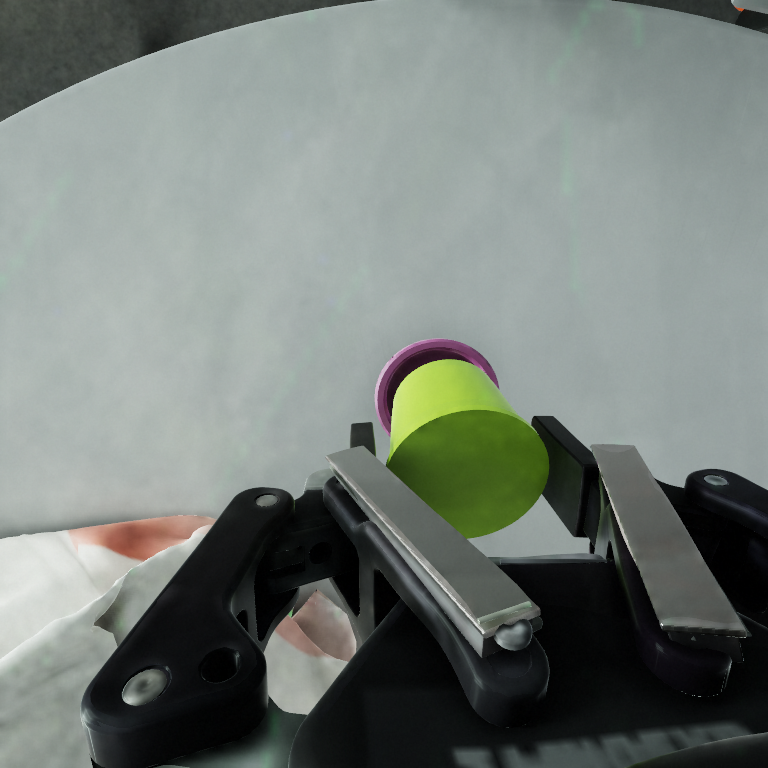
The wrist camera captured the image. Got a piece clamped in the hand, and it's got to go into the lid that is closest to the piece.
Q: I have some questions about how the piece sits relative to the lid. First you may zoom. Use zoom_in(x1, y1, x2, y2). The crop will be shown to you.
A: zoom_in(350, 310, 550, 510)
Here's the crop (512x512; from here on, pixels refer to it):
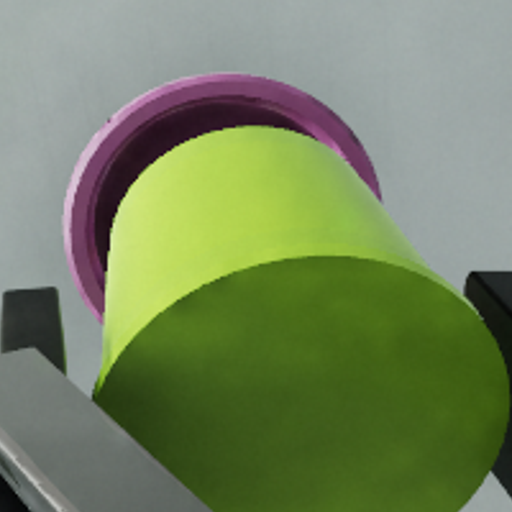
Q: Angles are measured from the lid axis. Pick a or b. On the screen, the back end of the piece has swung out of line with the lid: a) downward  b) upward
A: a
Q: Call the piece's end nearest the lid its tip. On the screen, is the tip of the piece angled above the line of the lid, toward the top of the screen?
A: Yes
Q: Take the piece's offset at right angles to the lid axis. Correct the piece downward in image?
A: Yes
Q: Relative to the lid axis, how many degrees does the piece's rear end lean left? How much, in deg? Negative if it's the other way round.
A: -1
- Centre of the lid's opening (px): (226, 226)
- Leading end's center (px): (240, 237)
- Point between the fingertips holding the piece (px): (253, 340)
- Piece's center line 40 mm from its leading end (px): (303, 395)
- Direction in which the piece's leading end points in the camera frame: [-0.08, -0.43, 0.90]
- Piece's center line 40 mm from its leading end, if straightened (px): (305, 297)
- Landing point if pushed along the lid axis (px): (218, 216)
